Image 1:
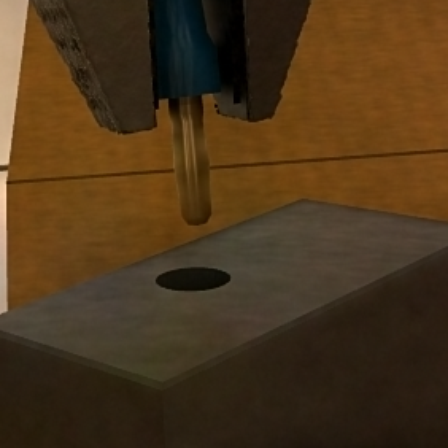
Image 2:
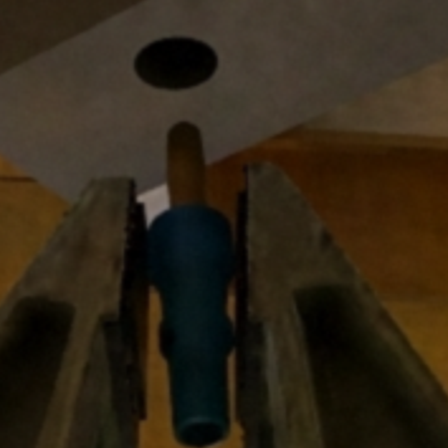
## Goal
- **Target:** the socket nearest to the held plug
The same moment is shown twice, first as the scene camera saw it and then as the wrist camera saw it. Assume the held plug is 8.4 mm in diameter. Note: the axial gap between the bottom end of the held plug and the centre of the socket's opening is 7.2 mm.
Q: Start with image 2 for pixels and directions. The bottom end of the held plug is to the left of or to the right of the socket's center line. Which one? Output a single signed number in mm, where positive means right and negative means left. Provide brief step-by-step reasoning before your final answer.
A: Leading end at (183, 127), socket at (176, 64)
Gap along the axis ≈ 7.2 mm
Pushed straight in, it lands at (179, 74)
Its miss has a component of 2.9 px right
Scale that way ≈ 9.26 px/mm
Offset = 2.9 / 9.26 = 0.3 mm
So: 0.3
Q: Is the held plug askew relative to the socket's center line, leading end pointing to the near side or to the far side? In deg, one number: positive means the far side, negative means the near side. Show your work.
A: If it were straight, the held plug would be seen about 53° from end-on
It's seen about 43° from end-on
Its tail end leans 53 - 43 = 10° to the near side, so its leading end points to the far side
So: 10
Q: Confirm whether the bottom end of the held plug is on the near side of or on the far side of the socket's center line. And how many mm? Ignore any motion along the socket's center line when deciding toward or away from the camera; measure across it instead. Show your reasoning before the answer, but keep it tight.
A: Image 2: leading end at (183, 127), socket at (176, 64)
Image 1: leading end at (197, 225), socket at (193, 279)
Let g be the gap along the axis, d the offset away from image 2's camera, and s the offset to the right in image 2
s ≈ 0.3 mm
In image 2 it looks 6.7 mm out along the axis: 0.78 g + 0.63 d = 6.7
In image 1 it looks 6.3 mm out along the axis: 0.95 g - 0.31 d + 0.09 s = 6.3
Solving: g = 7.2 mm, d = 1.8 mm
So: Far side, 1.8 mm
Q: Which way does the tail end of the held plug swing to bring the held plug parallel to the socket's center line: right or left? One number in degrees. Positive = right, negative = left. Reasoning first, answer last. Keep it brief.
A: Leading end at (183, 127)
30 mm back along its center line: (197, 352)
If it were straight, that would be at (201, 382)
The difference has a component of 2.5 px left
At about 10.77 px/mm, that's 2.5 / 10.77 = 0.2 mm
Its tail end leans asin(0.2 / 30) = 0° that way
So: 0
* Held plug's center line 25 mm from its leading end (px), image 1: (176, 11)
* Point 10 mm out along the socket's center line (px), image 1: (189, 199)
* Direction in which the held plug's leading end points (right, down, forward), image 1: [0.12, 0.99, 0.12]
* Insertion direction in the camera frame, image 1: [0.09, 0.95, 0.29]
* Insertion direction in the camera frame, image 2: [-0.08, -0.83, 0.55]
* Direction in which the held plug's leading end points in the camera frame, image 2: [-0.08, -0.72, 0.69]
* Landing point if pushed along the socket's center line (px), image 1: (200, 283)
